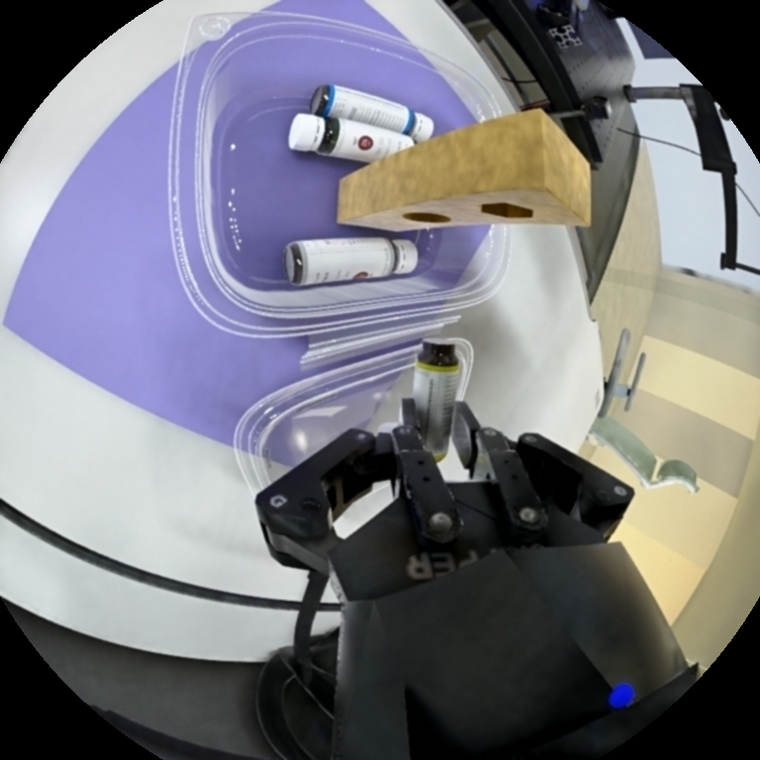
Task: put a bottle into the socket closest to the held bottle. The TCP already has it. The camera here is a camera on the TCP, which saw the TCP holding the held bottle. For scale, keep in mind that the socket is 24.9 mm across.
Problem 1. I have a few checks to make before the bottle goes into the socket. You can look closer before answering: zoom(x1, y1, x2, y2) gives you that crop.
zoom(260, 150, 620, 510)
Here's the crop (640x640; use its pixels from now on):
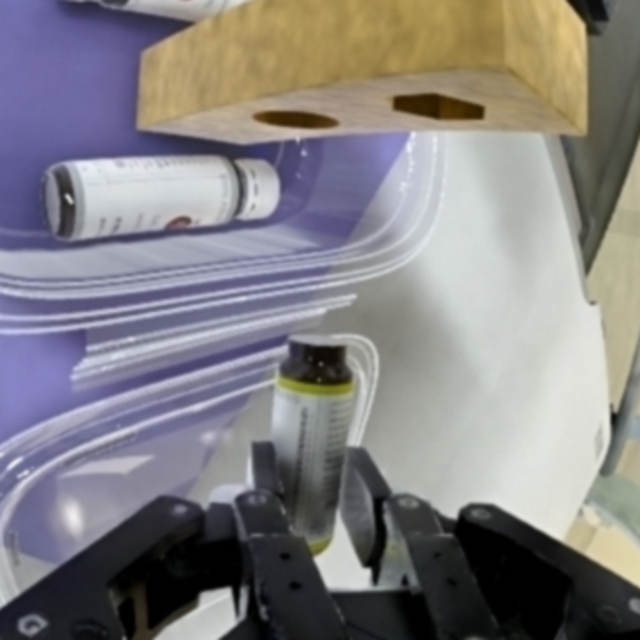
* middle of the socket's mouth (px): (296, 120)
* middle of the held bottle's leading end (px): (318, 339)
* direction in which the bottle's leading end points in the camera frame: [0.04, -0.95, -0.30]
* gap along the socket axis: 63.8 mm
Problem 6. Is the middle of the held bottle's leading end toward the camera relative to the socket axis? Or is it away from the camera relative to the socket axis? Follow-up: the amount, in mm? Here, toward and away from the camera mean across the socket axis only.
Unclear from this view: probably between 3.0 mm toward and 9.0 mm away. A closer look or another angle would help.
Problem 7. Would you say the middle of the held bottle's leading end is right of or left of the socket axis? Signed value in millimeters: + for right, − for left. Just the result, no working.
11.3
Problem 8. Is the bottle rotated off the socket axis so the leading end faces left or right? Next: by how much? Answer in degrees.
left, 1.2 deg
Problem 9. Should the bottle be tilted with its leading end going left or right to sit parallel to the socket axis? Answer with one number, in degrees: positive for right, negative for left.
1.2
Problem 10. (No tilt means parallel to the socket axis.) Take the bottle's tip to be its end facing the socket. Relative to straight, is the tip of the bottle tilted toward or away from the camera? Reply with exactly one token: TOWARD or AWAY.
AWAY
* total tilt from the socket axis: 2.3 deg
